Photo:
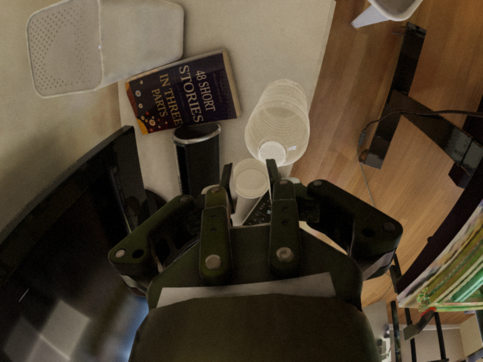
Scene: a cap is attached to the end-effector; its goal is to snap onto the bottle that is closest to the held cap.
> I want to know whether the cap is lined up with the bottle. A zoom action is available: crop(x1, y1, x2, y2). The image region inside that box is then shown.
crop(230, 130, 330, 230)
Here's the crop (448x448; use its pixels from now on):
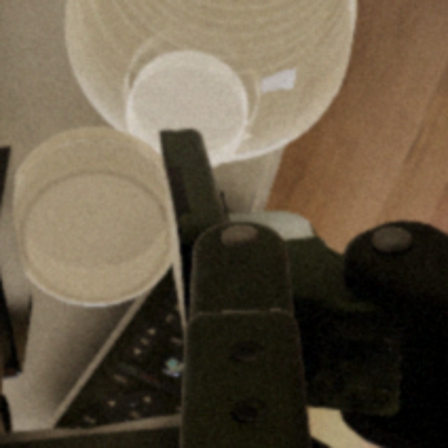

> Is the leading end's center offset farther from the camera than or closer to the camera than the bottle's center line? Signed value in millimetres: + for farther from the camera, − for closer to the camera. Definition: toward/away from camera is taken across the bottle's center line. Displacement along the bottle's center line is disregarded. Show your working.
Leading end at (94, 203), bottle at (185, 120)
Gap along the axis ≈ 23.0 mm
Pushed straight on, it lands at (118, 135)
Its miss has a component of 33.6 px farther from the camera
Scale that way ≈ 4.74 px/mm
Offset = 33.6 / 4.74 = 7.1 mm
Final answer: 7.1

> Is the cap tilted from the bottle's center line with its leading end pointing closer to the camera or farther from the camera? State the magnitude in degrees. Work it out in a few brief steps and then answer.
If it were straight, the cap would be seen about 36° from end-on
It's seen about 28° from end-on
Its back end leans 36 - 28 = 8° closer to the camera, so its leading end points farther from the camera
Final answer: farther, 8°

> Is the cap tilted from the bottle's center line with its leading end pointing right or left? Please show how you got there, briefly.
Leading end at (94, 203)
10 mm back along its center line: (95, 233)
If it were straight, that would be at (82, 238)
The difference has a component of 11.0 px right
At about 6.36 px/mm, that's 11.0 / 6.36 = 1.7 mm
Its back end leans asin(1.7 / 10) = 10° that way, so its leading end points left
Final answer: left
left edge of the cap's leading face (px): (12, 185)
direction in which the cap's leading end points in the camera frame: [0.03, -0.49, 0.87]
